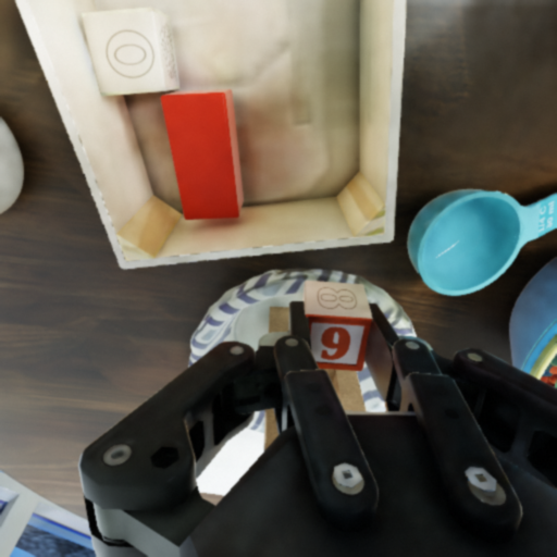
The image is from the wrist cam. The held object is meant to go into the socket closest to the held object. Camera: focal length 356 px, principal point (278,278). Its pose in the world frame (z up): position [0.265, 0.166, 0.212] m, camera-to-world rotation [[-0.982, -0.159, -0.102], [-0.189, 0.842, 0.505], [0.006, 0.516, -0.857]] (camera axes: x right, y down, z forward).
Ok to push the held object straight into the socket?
Not yet. Twist the held object 3° anticlockwise, as seen from its back end. Move the held object 5 mm to the left and 2 mm further from the camera. Then slide it straight in.
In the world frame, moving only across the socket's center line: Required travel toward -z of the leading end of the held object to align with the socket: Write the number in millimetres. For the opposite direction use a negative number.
+3
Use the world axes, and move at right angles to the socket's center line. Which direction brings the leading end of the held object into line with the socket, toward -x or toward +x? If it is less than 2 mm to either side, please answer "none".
+x
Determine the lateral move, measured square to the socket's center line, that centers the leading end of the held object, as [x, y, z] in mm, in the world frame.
[4.4, 0.6, -3.3]
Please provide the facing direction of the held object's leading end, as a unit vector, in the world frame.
[-0.14, 0.99, 0.01]
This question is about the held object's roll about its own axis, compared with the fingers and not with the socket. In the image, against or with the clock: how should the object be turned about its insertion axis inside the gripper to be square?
against the clock
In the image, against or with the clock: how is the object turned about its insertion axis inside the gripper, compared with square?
with the clock
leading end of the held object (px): (329,347)
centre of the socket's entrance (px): (312,388)
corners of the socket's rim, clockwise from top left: (284,367), (335,369), (343,413), (285,411)
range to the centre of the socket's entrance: 20.3 cm
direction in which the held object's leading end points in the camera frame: [-0.04, 0.86, 0.51]
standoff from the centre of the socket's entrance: 33 mm
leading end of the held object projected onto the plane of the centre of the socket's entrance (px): (321,393)
